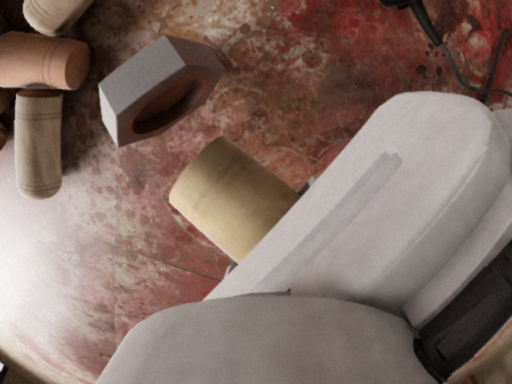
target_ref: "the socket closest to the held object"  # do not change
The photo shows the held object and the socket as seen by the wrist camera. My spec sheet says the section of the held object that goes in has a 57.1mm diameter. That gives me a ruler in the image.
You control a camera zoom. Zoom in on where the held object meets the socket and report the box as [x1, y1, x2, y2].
[120, 0, 370, 250]
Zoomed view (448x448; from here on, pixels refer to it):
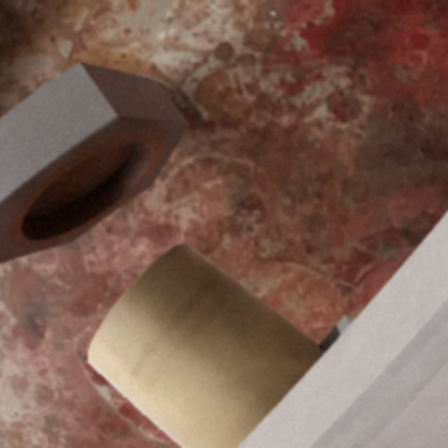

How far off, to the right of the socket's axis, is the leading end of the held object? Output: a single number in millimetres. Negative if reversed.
-7.2

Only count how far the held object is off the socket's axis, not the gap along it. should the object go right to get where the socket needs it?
yes

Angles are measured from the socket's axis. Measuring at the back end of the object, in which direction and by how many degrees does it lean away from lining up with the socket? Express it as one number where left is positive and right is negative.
-16°

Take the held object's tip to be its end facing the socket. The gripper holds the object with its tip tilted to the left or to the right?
The tip is tilted to the left.

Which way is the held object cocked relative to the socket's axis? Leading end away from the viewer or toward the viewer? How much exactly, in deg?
away, 5°
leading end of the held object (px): [137, 302]
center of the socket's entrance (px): [88, 193]
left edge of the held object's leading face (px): [88, 362]
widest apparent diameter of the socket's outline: 155 px
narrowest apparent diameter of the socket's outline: 54 px
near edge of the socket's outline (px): [73, 166]
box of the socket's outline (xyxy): [21, 142, 153, 240]
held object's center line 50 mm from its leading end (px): [242, 390]
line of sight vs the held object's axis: 79°
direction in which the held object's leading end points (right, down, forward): [-0.77, -0.64, -0.05]
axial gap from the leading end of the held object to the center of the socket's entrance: 45.7 mm
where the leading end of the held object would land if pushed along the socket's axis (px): [73, 204]
